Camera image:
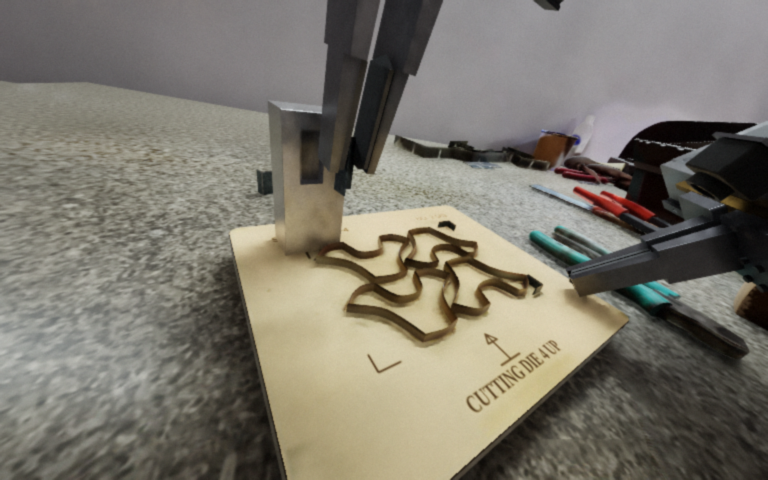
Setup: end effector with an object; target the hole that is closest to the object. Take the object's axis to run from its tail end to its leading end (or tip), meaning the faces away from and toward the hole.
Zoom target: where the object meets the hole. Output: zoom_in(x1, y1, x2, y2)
zoom_in(250, 100, 380, 230)
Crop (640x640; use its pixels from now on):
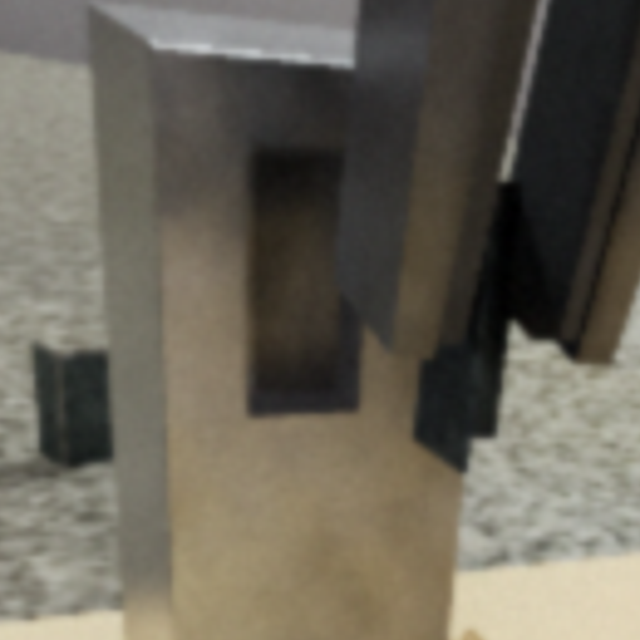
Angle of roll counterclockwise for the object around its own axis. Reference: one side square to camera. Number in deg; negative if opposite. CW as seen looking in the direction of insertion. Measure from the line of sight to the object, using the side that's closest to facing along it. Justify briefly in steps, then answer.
Across its leading end, its midline runs from (450,436) to (481,177)
Square to the camera, that would run from (412,428) to (520,192)
So it's rolled about 20° counterclockwise
=> 20
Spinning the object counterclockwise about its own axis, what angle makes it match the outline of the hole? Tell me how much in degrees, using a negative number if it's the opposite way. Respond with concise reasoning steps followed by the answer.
Across its leading end, its midline runs from (450,436) to (481,177)
Matched to the hole, that would run from (459,436) to (471,176)
So it's rolled about 5° clockwise
=> 5
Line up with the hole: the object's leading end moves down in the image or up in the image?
down
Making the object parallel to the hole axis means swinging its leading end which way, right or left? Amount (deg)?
right, 1 degree
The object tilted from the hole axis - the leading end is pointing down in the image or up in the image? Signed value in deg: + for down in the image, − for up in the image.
5
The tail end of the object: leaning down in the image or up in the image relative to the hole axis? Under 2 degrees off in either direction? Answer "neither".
up
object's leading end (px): (465,312)
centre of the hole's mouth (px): (307,288)
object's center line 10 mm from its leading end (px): (513,337)
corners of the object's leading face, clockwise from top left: (435,170), (525,184), (492,437), (407,435)
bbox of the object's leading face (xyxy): [407, 170, 525, 437]
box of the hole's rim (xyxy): [247, 144, 371, 417]
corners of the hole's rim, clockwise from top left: (247,144), (371,151), (359,411), (247,417)
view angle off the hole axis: 26 degrees
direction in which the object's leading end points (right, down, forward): [-0.55, -0.44, 0.71]
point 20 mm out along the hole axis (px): (381,351)
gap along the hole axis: 20.5 mm
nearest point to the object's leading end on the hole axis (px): (383,353)
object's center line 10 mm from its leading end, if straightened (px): (512,346)
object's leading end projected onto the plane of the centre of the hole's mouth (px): (382,252)
